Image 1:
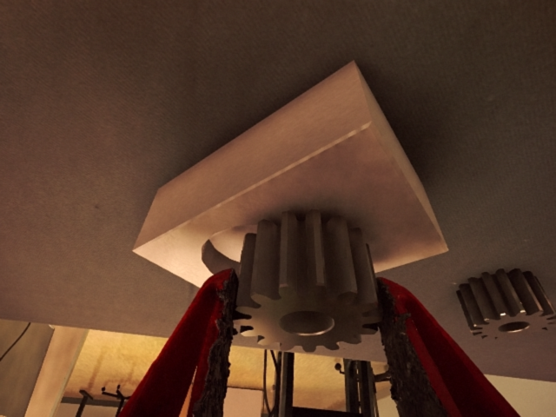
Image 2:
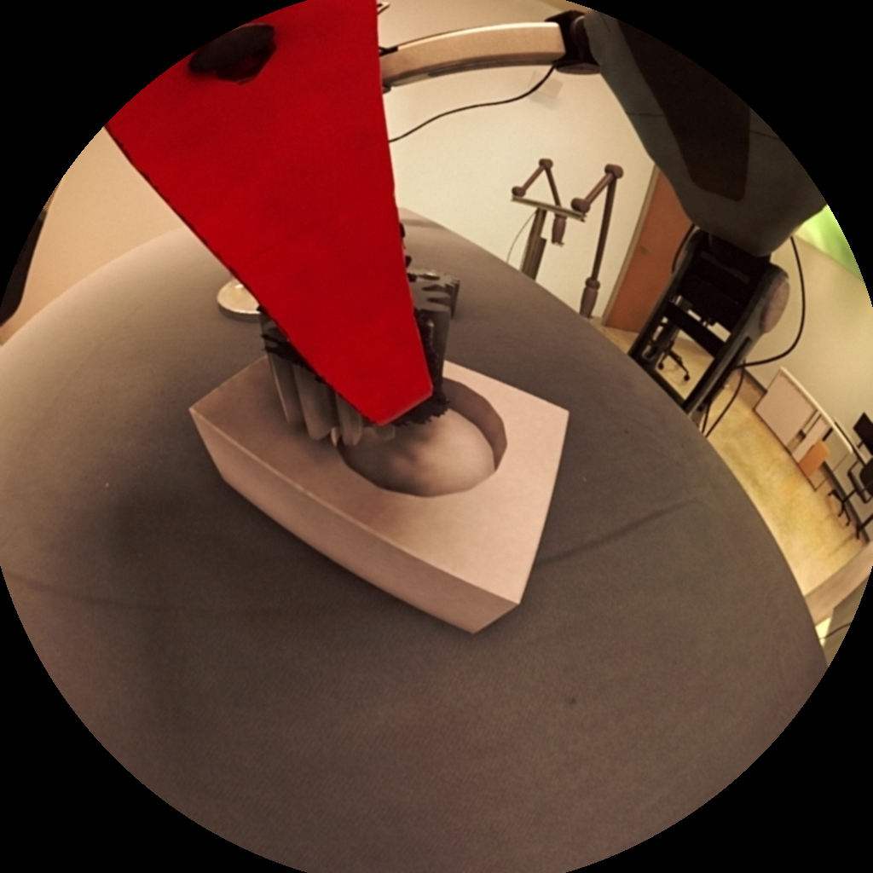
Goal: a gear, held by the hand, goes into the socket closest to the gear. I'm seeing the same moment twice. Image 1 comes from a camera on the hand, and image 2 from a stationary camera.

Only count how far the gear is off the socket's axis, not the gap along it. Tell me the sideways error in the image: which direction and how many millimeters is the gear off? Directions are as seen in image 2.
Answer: Left, 16.1 mm
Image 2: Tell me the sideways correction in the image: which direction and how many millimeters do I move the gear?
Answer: Right, 16.1 mm
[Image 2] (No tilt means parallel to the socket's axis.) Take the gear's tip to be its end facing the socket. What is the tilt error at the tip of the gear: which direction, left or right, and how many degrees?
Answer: Right, 3°
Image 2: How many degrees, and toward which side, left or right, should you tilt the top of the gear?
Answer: 3 degrees, right
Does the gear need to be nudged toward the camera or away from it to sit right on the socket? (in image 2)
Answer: Toward it
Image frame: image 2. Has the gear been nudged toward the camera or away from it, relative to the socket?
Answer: Away from it
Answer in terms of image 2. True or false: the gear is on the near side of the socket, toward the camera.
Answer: False
